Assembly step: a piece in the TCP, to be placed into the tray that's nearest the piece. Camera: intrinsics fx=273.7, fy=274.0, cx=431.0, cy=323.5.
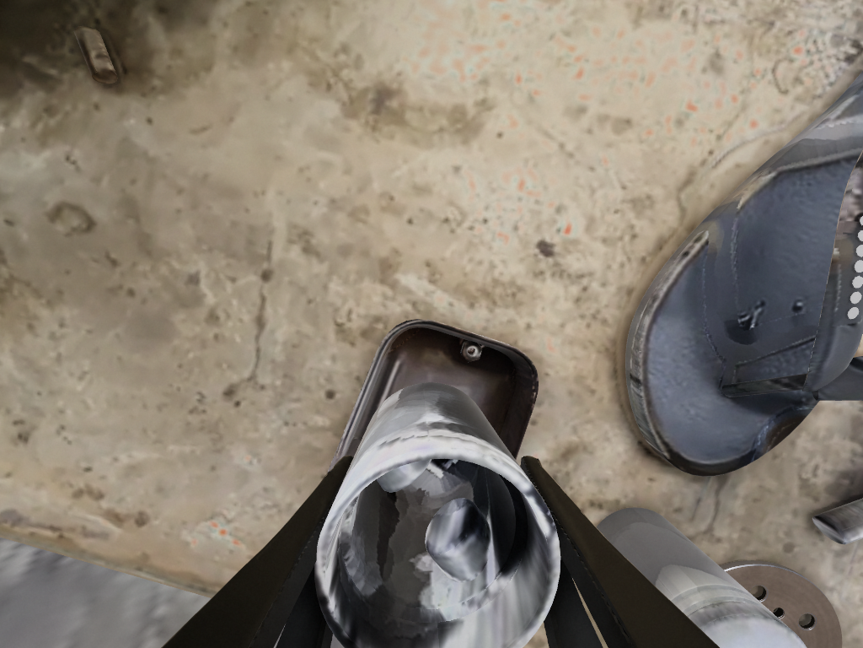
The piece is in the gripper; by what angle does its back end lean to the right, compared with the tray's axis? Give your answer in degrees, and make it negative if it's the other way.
0

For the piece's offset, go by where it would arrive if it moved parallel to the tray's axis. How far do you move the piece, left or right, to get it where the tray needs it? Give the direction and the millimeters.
3.9 mm left

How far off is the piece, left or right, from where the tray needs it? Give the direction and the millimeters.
3.9 mm right

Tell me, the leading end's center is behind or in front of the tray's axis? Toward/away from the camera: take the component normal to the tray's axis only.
In front

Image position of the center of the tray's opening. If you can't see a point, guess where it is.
[414, 477]

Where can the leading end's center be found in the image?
[426, 443]

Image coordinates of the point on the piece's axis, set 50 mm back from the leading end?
[418, 535]

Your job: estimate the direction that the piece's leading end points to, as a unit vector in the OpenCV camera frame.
[0.02, -0.06, 1.00]

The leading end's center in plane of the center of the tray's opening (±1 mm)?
No

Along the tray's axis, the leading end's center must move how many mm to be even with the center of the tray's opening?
22.3 mm

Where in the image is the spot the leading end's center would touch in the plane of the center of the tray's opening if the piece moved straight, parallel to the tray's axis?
[428, 423]
